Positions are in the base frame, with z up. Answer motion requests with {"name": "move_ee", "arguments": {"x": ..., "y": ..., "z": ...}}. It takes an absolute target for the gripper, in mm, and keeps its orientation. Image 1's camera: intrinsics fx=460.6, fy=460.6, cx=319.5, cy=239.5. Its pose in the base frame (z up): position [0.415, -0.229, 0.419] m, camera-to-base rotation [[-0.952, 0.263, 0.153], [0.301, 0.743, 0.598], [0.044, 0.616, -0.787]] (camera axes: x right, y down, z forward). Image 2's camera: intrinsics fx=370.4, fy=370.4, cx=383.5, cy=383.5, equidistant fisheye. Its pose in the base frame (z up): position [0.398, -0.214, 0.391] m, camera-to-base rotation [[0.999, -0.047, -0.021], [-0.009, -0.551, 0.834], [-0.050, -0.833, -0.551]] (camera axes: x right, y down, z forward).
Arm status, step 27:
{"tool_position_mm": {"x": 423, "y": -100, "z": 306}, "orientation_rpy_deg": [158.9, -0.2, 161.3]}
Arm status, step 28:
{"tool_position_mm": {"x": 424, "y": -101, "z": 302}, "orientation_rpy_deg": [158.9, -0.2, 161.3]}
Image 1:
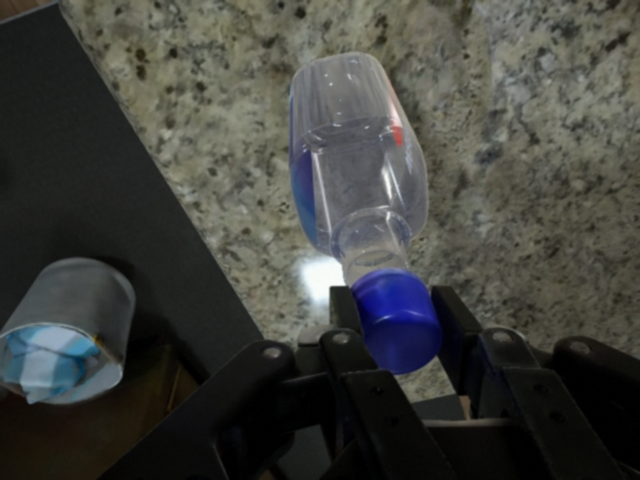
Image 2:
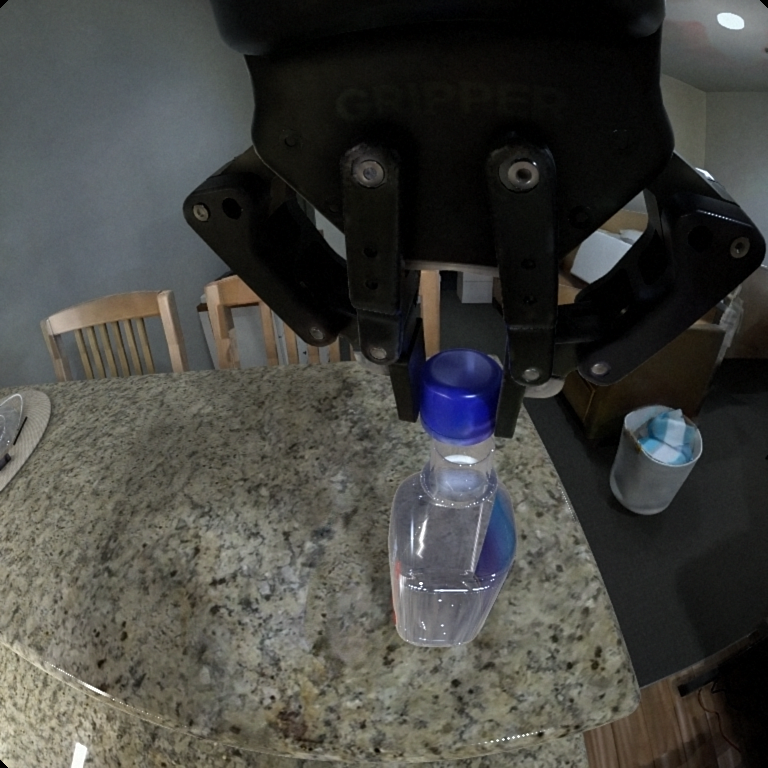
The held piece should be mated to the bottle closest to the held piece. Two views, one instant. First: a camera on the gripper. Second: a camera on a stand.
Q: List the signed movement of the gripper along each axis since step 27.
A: {"x": 1, "y": -1, "z": -4}
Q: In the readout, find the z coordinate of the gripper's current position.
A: 302 mm
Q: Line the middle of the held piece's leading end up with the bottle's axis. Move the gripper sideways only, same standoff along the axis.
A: {"name": "move_ee", "arguments": {"x": 425, "y": -108, "z": 302}}
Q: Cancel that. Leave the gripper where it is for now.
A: {"name": "move_ee", "arguments": {"x": 424, "y": -101, "z": 302}}
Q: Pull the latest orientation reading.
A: [158.9, -0.2, 161.3]
